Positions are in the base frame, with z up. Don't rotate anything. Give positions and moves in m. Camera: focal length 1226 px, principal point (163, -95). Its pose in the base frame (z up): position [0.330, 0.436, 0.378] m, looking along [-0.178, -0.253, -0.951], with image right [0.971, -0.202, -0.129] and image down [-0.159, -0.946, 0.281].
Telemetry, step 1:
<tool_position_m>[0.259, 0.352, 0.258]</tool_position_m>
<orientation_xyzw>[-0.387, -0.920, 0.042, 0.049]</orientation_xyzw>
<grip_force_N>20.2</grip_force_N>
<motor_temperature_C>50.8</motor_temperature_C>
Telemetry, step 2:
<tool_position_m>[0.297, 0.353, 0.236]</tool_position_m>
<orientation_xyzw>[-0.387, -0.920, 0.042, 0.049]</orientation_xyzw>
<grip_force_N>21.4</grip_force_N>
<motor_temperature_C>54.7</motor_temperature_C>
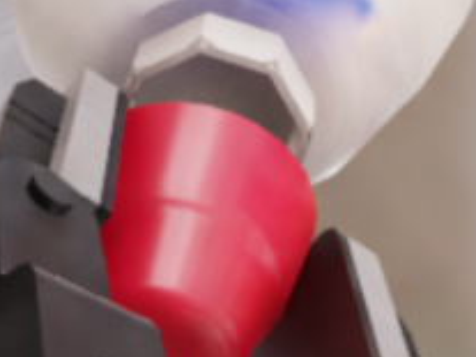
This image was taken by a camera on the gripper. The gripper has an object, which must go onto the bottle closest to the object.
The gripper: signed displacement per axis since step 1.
[0.038, 0.001, -0.022]
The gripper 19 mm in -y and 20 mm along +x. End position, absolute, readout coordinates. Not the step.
[0.317, 0.334, 0.236]
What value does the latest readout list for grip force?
21.4 N
